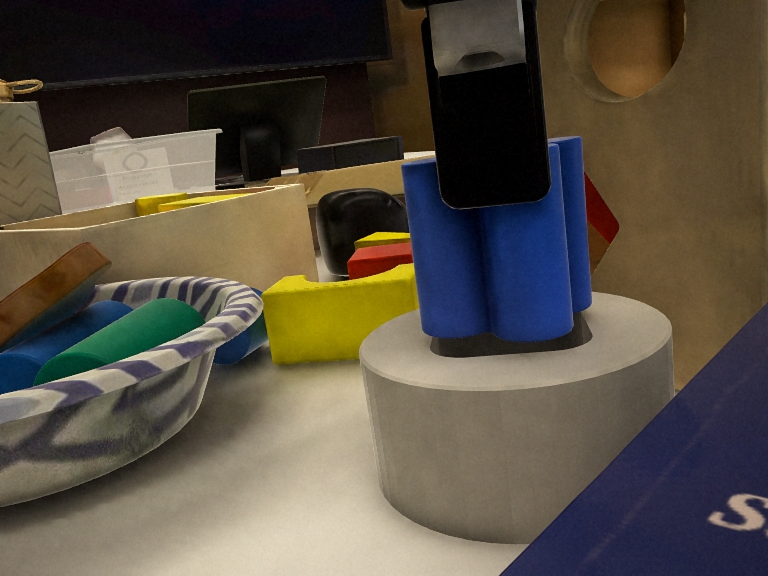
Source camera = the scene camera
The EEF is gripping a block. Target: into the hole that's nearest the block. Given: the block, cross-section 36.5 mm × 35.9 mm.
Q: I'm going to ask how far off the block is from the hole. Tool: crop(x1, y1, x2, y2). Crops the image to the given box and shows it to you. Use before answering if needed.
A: crop(340, 100, 680, 440)
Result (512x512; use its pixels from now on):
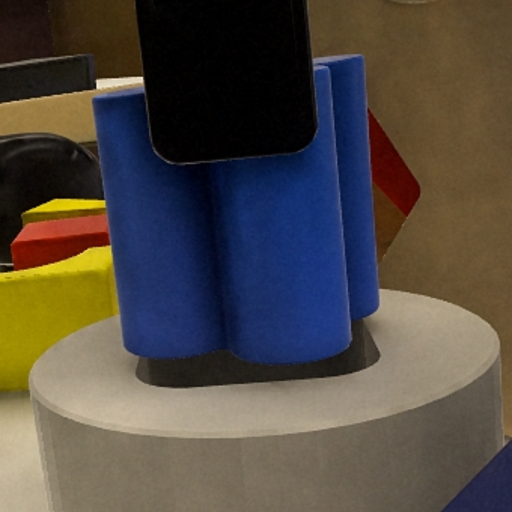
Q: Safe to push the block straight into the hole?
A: No. Twist the block 22° counterclockwise, as seen from its rear end. Then slide it straight in.
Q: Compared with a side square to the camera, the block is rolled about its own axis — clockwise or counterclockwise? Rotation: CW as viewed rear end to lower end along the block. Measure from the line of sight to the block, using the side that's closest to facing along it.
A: clockwise
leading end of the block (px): (253, 324)
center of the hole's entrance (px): (253, 344)
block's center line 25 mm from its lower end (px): (237, 172)
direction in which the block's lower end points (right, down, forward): [0.14, 0.96, 0.24]
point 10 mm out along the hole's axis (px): (247, 285)
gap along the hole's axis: 3 mm
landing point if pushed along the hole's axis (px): (255, 344)
